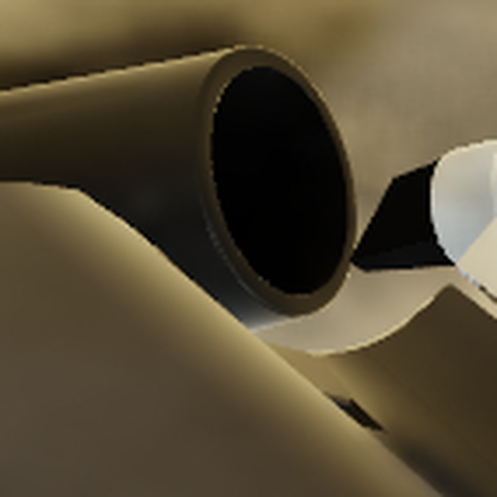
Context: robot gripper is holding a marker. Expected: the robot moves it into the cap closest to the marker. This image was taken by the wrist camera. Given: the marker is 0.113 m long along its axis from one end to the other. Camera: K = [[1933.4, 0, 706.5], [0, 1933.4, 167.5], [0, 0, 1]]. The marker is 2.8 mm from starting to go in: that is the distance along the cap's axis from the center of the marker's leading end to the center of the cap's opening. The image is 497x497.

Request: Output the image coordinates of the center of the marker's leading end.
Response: [359, 242]
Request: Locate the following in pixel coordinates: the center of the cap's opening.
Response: [283, 180]
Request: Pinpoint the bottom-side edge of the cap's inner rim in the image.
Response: [310, 294]
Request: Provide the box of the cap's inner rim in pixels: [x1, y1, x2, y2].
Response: [211, 66, 347, 294]
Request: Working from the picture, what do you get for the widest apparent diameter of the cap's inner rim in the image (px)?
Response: 233 px
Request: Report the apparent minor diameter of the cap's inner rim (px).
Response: 127 px
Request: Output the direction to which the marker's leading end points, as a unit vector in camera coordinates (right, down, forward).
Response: [-0.91, 0.15, 0.40]
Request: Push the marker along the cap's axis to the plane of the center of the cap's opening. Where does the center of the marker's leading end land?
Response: [317, 251]
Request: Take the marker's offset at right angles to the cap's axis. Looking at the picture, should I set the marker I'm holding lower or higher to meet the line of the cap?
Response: higher
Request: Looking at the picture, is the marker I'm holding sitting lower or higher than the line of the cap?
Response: lower
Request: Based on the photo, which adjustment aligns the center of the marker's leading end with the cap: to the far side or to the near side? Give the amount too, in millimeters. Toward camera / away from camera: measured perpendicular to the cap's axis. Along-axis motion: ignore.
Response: Near side, 1.7 mm
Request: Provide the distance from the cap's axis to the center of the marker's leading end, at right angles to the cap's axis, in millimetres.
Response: 4.7 mm
